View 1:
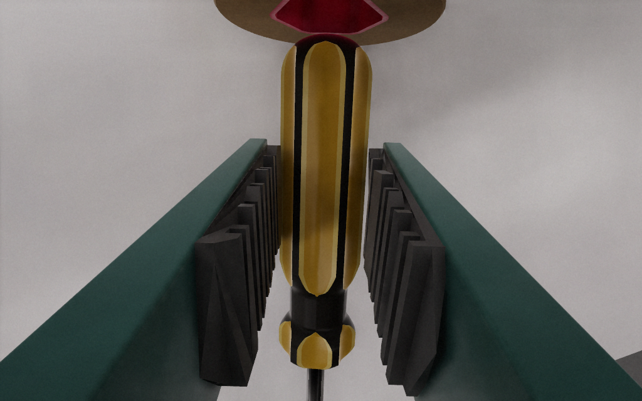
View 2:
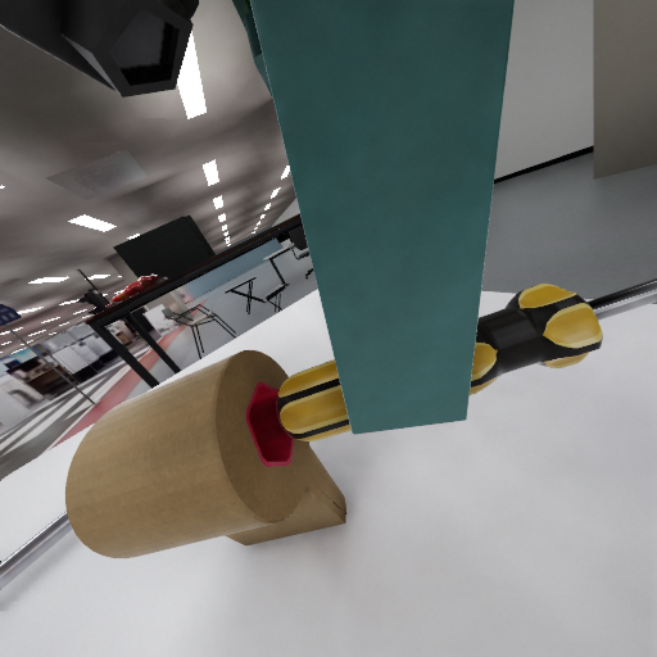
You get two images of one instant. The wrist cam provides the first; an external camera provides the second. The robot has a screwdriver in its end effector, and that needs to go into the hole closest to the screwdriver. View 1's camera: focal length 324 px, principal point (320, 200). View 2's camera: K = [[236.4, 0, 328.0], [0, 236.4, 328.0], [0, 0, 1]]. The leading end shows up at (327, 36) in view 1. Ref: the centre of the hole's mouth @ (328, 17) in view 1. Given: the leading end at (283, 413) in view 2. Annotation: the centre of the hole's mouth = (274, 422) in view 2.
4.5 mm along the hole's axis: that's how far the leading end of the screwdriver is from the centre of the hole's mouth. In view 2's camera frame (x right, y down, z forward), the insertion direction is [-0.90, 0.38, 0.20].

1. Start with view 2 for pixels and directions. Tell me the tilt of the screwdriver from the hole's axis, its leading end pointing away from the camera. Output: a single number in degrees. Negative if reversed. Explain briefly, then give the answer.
If it were straight, the screwdriver would be seen about 62° from end-on
It's seen about 62° from end-on
Its back end leans 62 - 62 = 0°
=> 0
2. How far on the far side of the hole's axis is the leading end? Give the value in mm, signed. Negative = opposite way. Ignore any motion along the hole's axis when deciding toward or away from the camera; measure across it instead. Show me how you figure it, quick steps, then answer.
View 2: leading end at (283, 413), hole at (274, 422)
View 1: leading end at (327, 36), hole at (328, 17)
Let g be the gap along the axis, d the offset away from view 2's camera, and s the offset downward in view 2
s ≈ -1.6 mm
In view 2 it looks 3.2 mm out along the axis: 0.86 g + 0.51 d + 0.01 s = 3.2
In view 1 it looks 0.0 mm across the axis (right is positive): 0.77 d - 0.64 s = 0.0
Solving: g = 4.5 mm, d = -1.3 mm
=> -1.3
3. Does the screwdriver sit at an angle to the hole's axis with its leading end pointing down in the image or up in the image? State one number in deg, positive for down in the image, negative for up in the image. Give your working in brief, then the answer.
Leading end at (283, 413)
50 mm back along its center line: (446, 359)
If it were straight, that would be at (445, 356)
The difference has a component of 2.8 px down in the image
At about 3.92 px/mm, that's 2.8 / 3.92 = 0.7 mm
Its back end leans asin(0.7 / 50) = 1° that way, so its leading end points up in the image
=> -1
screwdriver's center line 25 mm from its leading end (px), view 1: (323, 149)
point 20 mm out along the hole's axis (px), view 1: (325, 108)
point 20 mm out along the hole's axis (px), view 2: (331, 402)
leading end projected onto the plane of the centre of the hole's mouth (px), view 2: (270, 418)
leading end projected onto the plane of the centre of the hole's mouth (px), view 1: (328, 14)
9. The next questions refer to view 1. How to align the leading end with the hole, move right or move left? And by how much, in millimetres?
0.0 mm
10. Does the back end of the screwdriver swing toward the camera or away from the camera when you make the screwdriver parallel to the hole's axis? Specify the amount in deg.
1° toward
